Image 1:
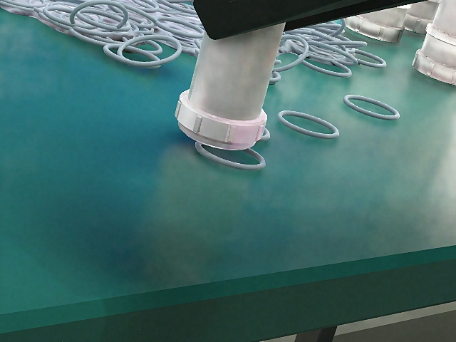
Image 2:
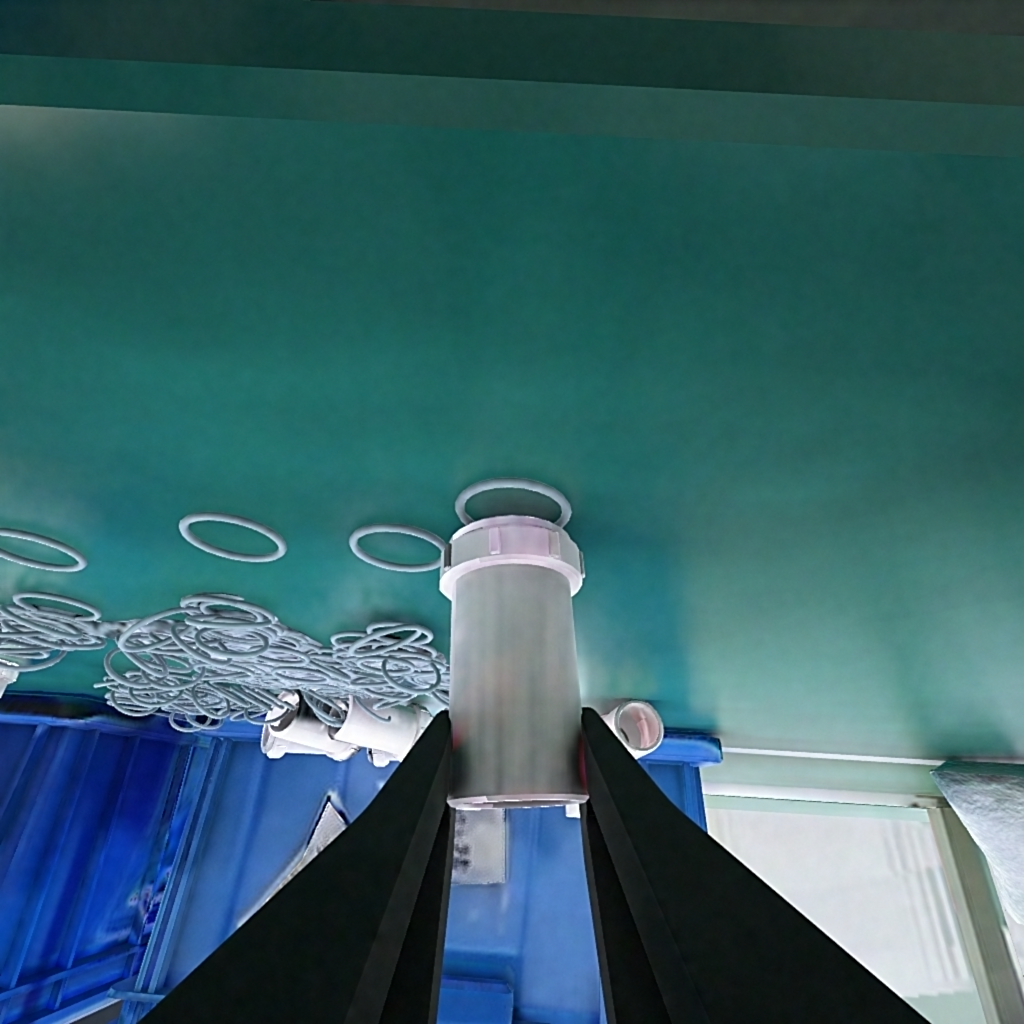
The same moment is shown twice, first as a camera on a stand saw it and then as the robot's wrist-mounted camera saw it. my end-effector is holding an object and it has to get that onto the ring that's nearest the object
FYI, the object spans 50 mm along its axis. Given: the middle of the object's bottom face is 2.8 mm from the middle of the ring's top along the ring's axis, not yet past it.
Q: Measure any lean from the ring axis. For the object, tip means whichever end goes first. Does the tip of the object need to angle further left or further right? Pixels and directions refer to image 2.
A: Further right
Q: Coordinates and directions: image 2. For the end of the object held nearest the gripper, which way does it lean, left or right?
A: right
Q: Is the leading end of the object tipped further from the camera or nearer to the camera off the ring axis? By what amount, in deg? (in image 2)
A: 1.2° further
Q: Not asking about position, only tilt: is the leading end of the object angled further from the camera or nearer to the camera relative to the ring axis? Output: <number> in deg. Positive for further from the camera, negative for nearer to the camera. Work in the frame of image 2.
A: 1.2
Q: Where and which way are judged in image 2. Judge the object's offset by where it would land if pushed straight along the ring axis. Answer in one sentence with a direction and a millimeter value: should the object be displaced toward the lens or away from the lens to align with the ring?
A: It should be displaced 8 mm toward the lens.
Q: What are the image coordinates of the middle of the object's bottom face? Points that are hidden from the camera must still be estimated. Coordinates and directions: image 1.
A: (216, 133)
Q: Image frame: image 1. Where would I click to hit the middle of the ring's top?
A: (231, 151)
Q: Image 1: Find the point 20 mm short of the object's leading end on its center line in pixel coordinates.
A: (231, 78)
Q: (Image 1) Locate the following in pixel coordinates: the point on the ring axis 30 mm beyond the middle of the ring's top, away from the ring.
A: (257, 66)
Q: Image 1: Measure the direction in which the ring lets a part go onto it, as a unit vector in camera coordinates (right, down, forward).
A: [-0.29, 0.91, 0.30]
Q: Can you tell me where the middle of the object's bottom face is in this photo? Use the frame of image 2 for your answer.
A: (509, 544)
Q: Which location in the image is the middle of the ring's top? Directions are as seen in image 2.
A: (512, 514)
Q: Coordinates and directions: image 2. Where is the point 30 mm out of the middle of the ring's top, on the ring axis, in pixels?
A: (503, 658)
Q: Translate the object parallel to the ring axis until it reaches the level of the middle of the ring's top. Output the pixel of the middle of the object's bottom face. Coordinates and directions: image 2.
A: (510, 533)
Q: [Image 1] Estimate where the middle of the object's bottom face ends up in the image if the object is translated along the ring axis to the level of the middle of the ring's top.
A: (214, 141)
